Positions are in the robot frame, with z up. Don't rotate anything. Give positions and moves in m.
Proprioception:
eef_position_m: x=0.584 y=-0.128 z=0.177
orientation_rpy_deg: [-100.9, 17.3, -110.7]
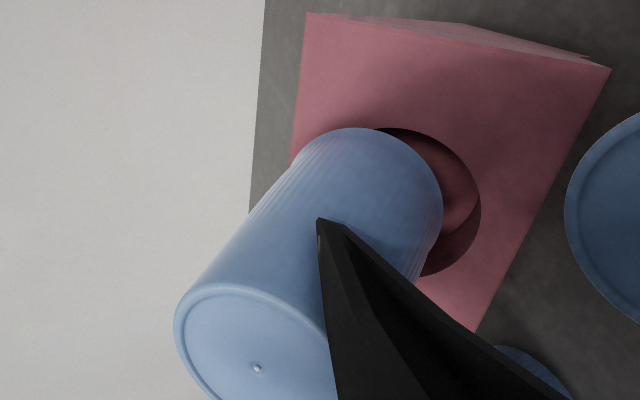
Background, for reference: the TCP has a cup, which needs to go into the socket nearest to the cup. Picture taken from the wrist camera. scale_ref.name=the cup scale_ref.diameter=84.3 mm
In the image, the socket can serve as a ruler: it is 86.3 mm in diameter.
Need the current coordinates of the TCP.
x=0.584 y=-0.128 z=0.177
